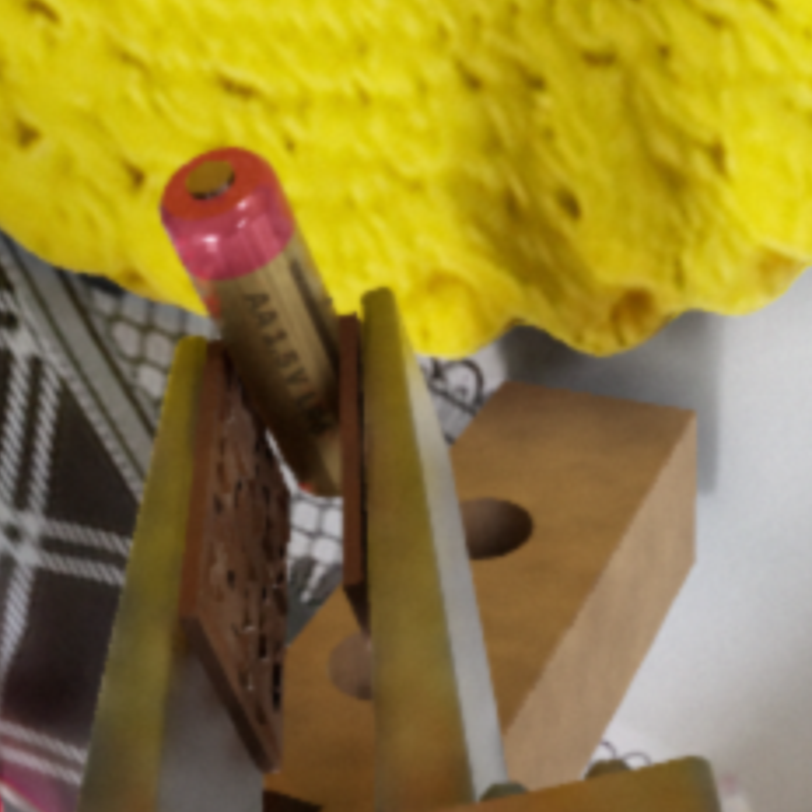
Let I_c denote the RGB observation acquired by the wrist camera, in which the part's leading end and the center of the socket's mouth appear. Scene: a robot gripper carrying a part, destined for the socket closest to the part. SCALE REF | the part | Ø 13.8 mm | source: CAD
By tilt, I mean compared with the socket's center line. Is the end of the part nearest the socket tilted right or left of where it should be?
right

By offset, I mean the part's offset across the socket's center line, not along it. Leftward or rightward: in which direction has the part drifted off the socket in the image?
Leftward

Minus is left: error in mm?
-1.6 mm

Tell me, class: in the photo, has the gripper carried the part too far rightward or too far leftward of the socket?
It has carried it too far leftward.

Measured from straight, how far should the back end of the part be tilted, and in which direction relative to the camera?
17°, away from the camera

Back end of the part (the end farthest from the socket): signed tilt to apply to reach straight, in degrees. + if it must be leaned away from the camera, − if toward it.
17°
